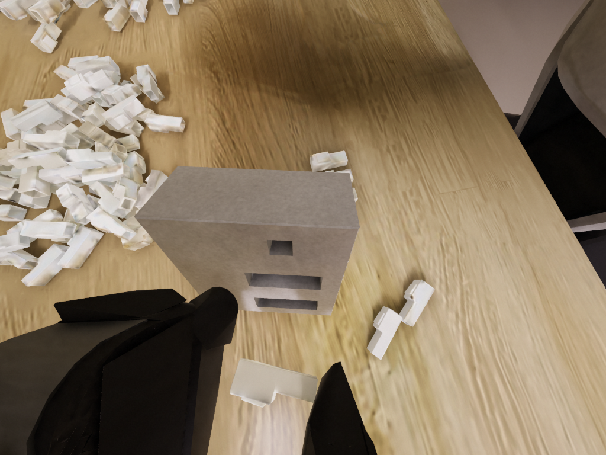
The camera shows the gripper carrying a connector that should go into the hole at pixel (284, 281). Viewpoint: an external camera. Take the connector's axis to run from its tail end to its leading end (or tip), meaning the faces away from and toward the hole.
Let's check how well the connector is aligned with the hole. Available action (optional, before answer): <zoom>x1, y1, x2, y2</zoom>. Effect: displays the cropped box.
<zoom>140, 220, 360, 440</zoom>
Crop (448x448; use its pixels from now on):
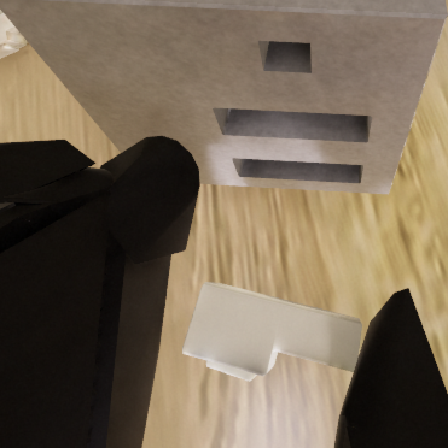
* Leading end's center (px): x=284, y=300
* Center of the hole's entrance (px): x=293, y=126
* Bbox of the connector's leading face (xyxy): [202, 281, 362, 322]
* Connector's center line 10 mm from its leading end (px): x=266, y=379
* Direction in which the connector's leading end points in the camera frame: [0.20, -0.82, 0.54]
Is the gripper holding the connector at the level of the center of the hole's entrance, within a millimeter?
No
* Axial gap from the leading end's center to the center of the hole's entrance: 23.3 mm
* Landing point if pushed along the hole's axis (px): x=298, y=162
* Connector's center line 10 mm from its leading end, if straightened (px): x=275, y=381
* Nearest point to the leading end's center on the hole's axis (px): x=274, y=281
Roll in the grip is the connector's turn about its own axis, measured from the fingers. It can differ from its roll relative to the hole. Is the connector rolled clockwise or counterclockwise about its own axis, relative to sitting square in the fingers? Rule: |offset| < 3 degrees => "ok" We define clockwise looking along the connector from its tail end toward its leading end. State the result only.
ok
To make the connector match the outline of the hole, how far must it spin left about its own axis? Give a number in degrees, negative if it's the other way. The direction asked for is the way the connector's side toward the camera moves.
-1
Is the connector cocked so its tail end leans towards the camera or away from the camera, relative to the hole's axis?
Away
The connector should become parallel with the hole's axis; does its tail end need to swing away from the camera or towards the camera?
Towards
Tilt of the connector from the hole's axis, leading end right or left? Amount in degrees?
Right, 8 degrees
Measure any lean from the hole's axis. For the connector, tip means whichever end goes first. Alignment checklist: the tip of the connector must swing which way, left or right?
left
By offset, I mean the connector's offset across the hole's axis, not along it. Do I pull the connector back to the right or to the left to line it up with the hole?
left
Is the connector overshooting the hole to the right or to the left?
right
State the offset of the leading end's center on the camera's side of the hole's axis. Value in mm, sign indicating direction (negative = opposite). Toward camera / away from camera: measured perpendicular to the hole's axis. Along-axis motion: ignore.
-15.2
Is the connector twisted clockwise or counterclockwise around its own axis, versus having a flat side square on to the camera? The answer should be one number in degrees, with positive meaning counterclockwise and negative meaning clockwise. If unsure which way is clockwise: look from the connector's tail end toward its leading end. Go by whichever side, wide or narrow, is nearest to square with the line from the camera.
6
